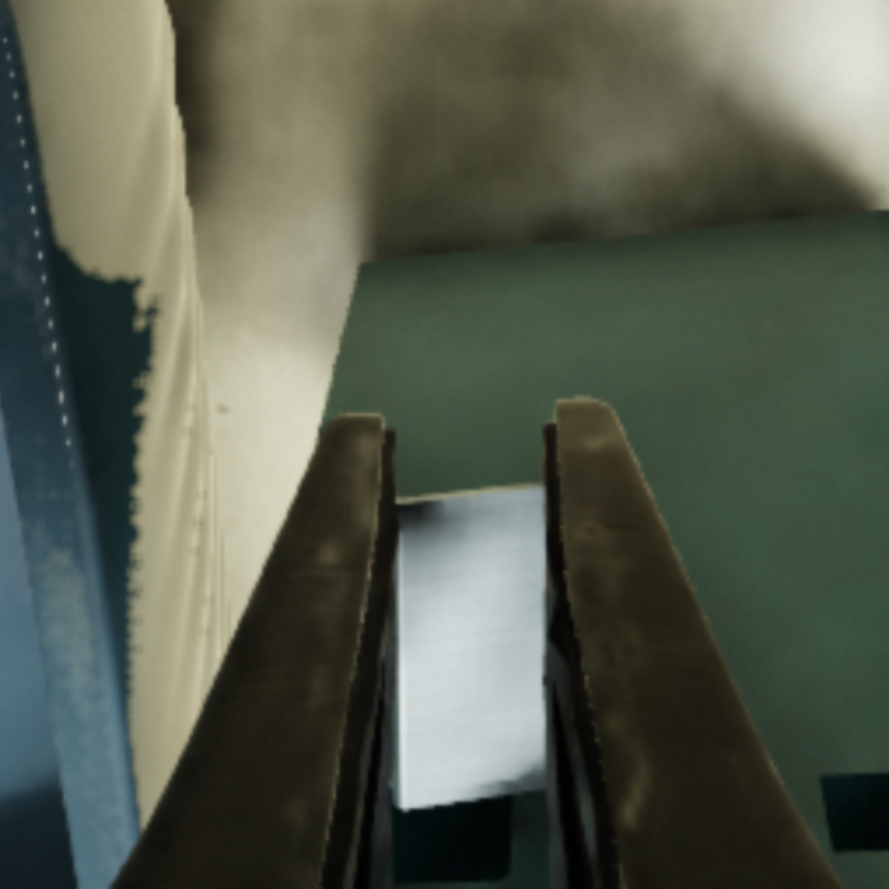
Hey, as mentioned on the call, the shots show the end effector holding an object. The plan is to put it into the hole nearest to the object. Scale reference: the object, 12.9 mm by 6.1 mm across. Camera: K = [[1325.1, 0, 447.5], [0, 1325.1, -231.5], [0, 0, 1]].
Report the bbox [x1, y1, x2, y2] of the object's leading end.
[386, 709, 568, 811]

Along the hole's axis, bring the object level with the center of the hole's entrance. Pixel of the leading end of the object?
(482, 789)

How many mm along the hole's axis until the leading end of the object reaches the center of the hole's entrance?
3 mm

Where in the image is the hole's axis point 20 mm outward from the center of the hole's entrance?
(364, 621)

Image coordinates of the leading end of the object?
(475, 758)

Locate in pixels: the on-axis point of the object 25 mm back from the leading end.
(474, 478)

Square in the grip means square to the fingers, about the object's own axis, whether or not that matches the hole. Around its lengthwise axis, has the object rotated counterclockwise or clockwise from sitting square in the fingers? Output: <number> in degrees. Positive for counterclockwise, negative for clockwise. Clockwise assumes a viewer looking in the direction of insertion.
+9

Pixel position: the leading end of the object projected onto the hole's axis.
(409, 798)

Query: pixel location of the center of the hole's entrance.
(417, 829)

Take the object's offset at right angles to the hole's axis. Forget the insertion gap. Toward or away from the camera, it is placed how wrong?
Too far away from the camera

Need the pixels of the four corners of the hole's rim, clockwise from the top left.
(333, 782), (514, 773), (509, 880), (315, 887)

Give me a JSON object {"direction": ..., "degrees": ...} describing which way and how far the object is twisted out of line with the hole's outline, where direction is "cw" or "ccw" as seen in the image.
{"direction": "ccw", "degrees": 14}

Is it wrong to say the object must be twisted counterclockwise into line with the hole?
Yes

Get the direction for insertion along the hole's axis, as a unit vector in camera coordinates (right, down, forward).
[0.18, 0.95, 0.27]

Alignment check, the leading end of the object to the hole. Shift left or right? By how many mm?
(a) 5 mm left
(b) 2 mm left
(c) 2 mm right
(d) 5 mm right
a
